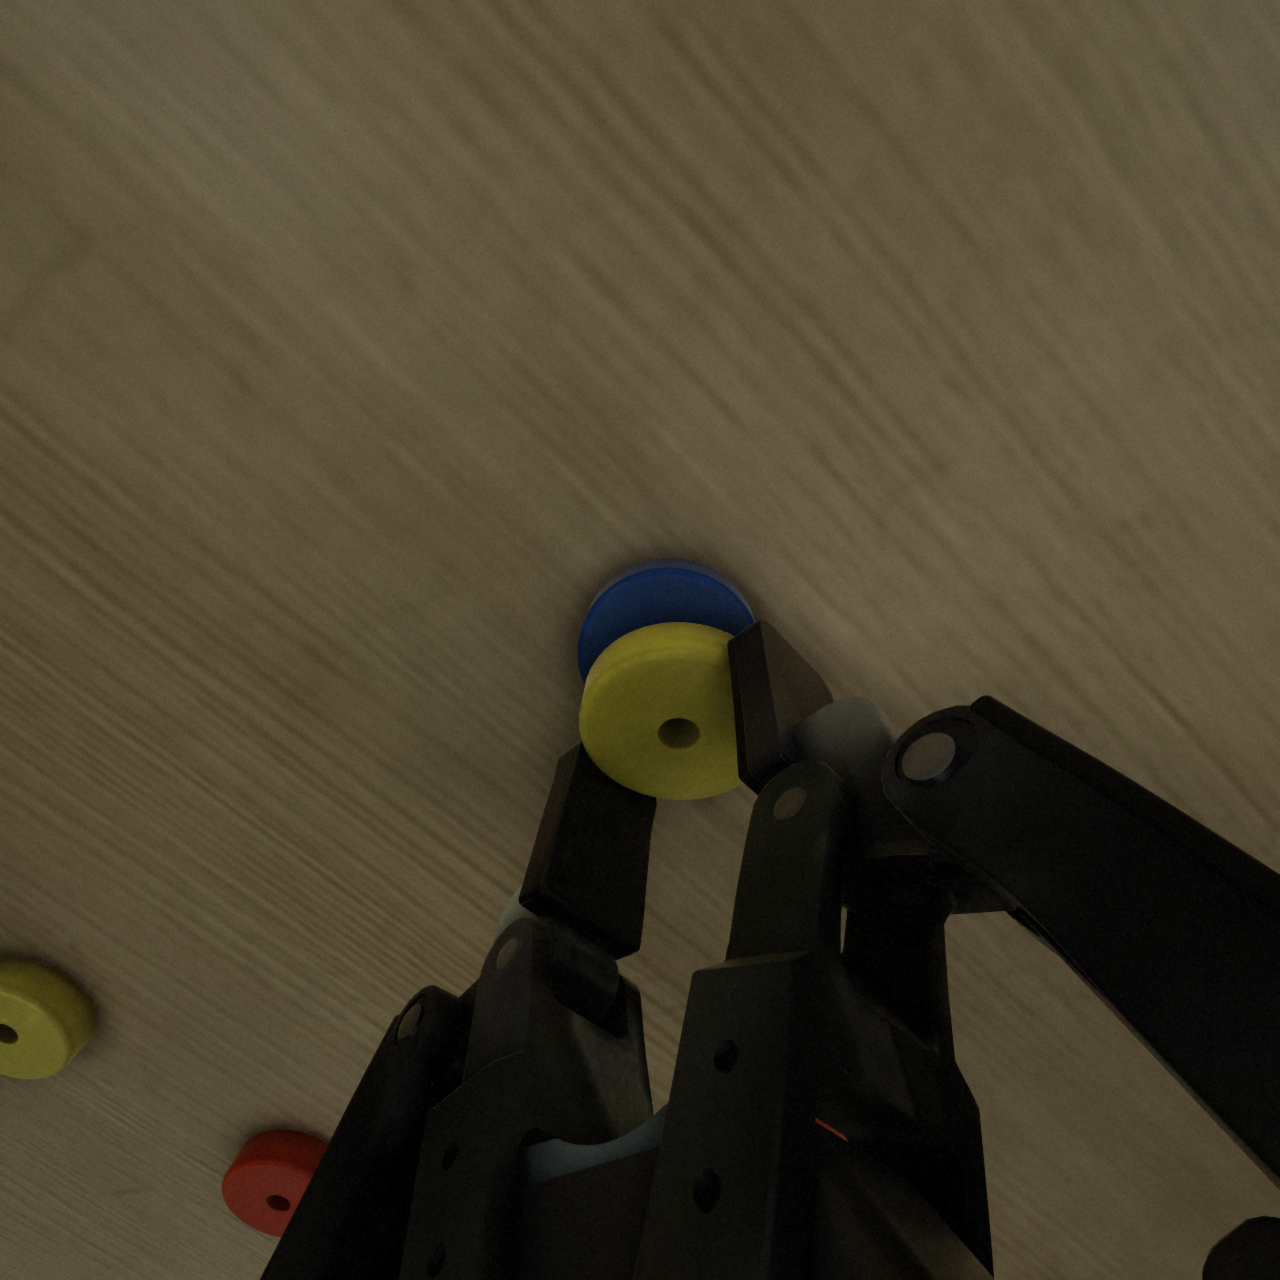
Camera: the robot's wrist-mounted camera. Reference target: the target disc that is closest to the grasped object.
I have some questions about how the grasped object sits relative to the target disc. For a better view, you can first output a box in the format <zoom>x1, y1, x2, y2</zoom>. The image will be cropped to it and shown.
<zoom>490, 480, 890, 880</zoom>
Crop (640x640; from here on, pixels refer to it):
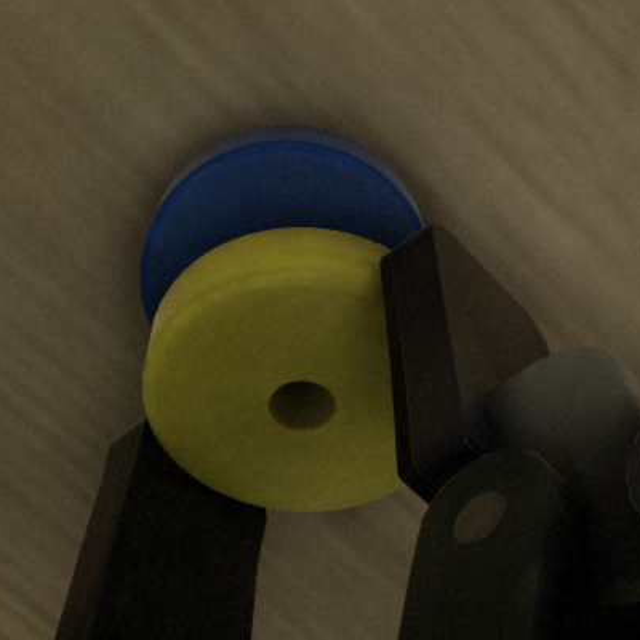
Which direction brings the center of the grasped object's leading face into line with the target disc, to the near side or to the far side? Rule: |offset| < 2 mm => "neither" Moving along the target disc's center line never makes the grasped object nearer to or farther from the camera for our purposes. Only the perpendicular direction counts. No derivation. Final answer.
Near side
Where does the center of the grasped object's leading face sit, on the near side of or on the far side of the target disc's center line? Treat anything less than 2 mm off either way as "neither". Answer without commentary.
Far side
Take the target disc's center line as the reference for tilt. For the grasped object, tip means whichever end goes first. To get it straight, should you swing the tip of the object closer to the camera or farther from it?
farther
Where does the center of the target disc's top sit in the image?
(284, 286)
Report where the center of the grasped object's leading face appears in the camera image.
(302, 348)
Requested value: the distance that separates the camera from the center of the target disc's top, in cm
13.7 cm
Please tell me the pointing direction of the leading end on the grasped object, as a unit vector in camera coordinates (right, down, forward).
[0.06, -0.58, 0.82]
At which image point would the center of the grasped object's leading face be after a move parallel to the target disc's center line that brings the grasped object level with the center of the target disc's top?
(302, 326)
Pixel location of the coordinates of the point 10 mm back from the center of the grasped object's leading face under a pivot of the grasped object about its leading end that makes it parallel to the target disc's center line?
(301, 386)
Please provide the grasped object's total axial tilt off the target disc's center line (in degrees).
15 degrees
